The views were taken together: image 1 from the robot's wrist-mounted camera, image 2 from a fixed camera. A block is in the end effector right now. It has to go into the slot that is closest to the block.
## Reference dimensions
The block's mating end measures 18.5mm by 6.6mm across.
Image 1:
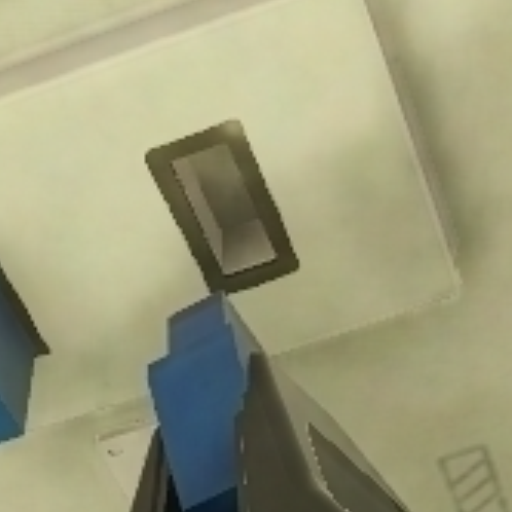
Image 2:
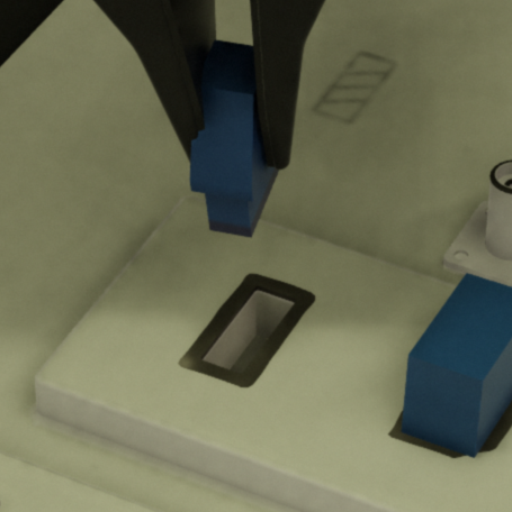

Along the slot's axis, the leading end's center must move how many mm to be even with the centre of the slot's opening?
28.9 mm
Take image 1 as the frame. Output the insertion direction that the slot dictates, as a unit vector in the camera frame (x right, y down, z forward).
[-0.10, -0.53, 0.84]
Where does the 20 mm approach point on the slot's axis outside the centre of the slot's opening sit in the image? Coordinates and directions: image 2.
(248, 233)
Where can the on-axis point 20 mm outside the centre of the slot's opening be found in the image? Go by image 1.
(236, 315)
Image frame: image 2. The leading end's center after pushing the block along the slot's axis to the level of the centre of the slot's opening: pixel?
(249, 330)
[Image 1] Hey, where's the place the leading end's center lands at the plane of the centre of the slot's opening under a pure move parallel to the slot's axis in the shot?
(223, 212)
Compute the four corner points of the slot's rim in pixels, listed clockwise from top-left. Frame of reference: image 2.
(256, 284), (298, 299), (241, 374), (198, 359)
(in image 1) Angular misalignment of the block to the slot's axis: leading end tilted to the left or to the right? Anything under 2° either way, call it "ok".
ok
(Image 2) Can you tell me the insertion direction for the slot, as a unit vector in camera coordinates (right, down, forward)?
[-0.03, 0.73, 0.68]
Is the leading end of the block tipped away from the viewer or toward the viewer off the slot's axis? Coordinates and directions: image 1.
Away
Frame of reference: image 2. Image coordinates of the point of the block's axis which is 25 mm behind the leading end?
(234, 70)
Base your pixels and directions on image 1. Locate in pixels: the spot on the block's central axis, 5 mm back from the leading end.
(241, 393)
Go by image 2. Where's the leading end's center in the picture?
(248, 189)
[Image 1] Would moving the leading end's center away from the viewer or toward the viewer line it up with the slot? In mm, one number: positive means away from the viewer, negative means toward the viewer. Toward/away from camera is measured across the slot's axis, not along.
0.2
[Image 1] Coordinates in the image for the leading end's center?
(239, 366)
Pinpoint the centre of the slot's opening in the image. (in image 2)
(249, 328)
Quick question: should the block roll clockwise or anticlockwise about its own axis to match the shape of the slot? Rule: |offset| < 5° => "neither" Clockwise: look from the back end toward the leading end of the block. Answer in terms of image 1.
Clockwise
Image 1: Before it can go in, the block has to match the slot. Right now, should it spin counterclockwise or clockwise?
clockwise
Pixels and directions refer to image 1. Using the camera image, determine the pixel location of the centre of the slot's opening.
(225, 213)
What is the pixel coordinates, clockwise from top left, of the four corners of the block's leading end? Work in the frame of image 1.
(166, 317), (221, 288), (308, 412), (256, 438)
